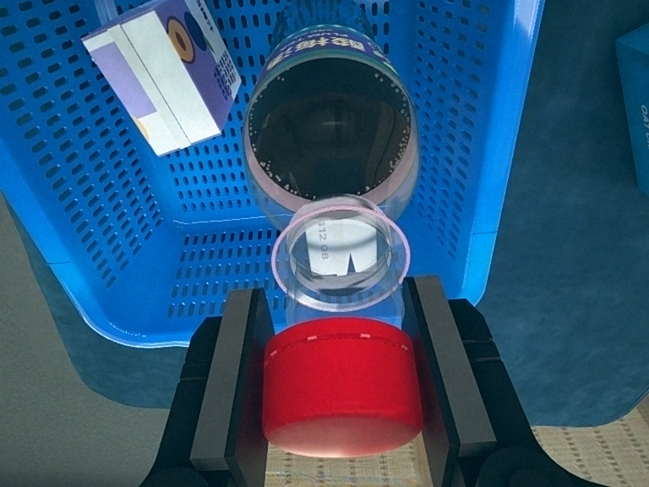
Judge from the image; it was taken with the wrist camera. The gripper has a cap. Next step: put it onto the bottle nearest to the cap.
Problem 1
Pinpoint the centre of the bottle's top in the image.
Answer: (345, 316)
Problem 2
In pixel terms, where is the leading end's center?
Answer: (338, 352)
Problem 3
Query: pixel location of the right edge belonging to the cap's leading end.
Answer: (412, 348)
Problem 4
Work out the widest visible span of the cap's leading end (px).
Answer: 147 px
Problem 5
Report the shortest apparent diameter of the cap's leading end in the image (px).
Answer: 65 px
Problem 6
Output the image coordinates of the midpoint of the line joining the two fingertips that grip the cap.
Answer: (337, 332)
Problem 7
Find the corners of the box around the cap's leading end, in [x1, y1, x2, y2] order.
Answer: [265, 316, 412, 381]
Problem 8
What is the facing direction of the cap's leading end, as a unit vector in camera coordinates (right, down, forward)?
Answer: [-0.03, -0.78, 0.63]
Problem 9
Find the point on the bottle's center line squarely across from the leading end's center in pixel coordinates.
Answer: (346, 334)
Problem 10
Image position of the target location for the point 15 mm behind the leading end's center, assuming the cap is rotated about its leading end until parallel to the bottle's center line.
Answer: (343, 420)
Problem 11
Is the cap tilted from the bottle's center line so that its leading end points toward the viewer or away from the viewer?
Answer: Toward
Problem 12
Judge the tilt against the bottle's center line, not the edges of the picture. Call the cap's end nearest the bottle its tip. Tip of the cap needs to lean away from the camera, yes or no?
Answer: Yes
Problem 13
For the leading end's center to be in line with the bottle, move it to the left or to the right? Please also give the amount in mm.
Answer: Right, 2 mm
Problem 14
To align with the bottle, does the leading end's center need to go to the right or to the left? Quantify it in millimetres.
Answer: Right, 2 mm
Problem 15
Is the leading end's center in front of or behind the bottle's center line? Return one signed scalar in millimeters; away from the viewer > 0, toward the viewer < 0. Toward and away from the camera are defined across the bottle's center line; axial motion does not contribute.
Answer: +6
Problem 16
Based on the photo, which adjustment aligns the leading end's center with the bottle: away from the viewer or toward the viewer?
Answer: Toward
